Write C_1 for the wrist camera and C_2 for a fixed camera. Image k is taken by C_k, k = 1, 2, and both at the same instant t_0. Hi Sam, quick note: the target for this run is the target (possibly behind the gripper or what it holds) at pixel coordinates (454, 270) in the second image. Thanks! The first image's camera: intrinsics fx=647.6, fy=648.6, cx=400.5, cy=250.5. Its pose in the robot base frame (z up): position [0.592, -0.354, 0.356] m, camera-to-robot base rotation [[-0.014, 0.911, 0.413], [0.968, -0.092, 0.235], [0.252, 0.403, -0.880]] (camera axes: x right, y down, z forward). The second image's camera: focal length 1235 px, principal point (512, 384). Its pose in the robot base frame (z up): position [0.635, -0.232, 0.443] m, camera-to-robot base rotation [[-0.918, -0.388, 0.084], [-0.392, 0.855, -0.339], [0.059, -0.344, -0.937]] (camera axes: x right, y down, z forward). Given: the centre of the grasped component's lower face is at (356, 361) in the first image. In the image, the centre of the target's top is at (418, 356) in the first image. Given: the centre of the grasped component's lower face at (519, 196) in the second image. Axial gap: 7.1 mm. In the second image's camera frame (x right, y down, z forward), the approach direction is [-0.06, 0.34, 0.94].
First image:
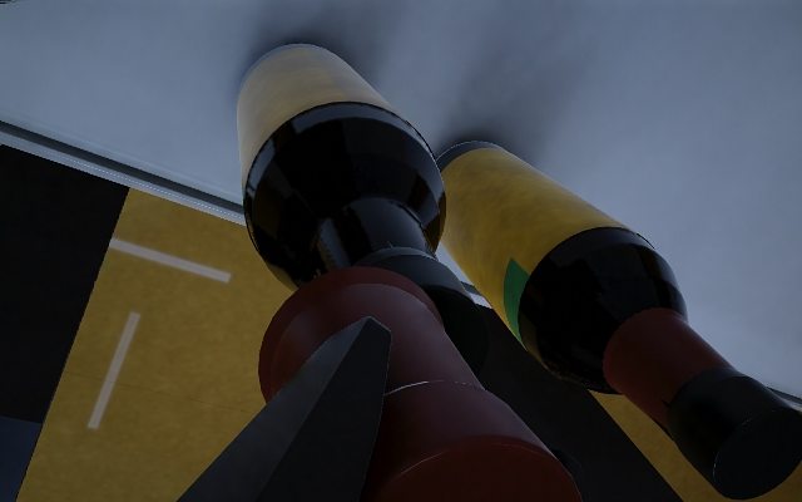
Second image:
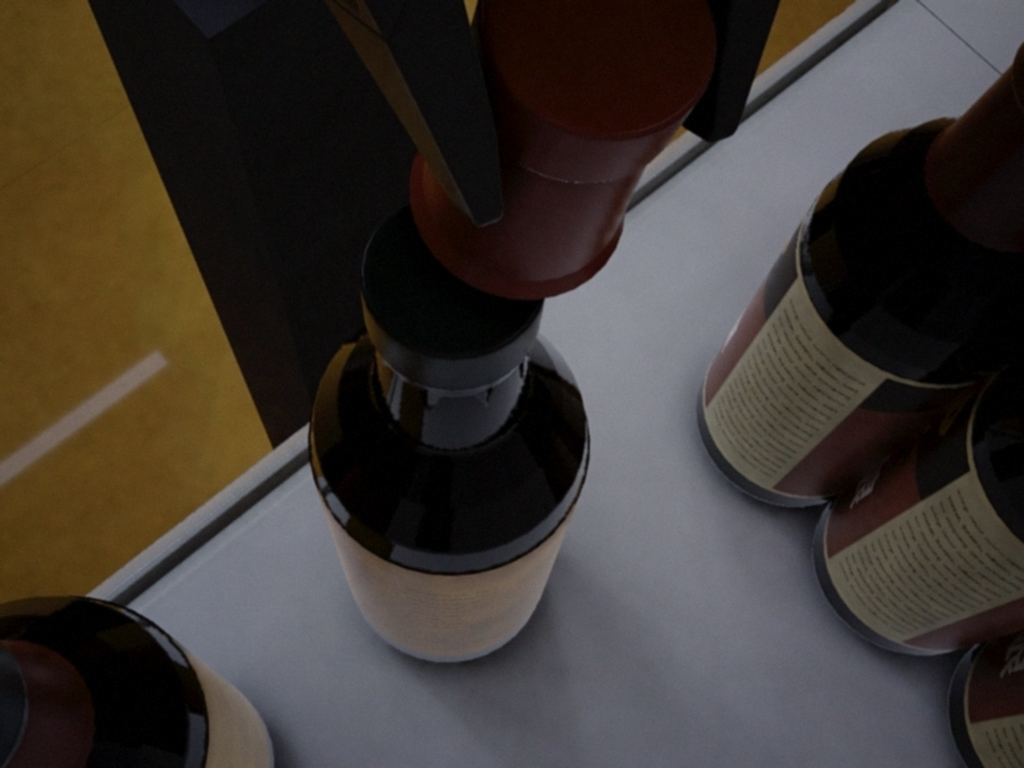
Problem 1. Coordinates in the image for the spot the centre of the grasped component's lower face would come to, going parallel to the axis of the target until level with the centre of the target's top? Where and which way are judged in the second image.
(516, 215)

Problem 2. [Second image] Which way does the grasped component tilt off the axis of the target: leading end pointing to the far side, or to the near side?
Far side

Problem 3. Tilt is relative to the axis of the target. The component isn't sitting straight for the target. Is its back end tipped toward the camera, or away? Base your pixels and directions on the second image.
Toward

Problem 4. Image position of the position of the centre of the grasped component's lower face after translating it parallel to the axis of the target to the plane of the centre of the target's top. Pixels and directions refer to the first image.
(350, 342)

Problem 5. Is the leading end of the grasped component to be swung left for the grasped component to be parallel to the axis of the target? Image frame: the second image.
No

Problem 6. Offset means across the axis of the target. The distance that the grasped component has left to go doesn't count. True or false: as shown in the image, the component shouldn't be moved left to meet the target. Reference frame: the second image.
False

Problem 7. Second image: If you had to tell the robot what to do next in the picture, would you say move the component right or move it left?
I'd say move it left.

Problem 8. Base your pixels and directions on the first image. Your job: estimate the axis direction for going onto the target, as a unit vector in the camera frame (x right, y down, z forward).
[-0.25, -0.40, 0.88]

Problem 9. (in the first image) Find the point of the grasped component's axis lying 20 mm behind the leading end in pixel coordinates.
(384, 409)

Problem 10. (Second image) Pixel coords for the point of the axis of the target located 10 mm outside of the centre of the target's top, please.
(455, 245)

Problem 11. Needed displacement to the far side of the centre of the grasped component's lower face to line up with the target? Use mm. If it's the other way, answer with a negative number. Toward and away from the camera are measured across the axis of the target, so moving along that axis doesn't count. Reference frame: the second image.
-12.2

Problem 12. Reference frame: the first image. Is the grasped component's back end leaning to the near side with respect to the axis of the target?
Yes

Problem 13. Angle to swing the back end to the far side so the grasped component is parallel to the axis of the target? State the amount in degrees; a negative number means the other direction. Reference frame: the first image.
7.8

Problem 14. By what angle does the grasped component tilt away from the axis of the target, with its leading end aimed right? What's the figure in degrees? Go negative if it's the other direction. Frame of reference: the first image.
-5.7
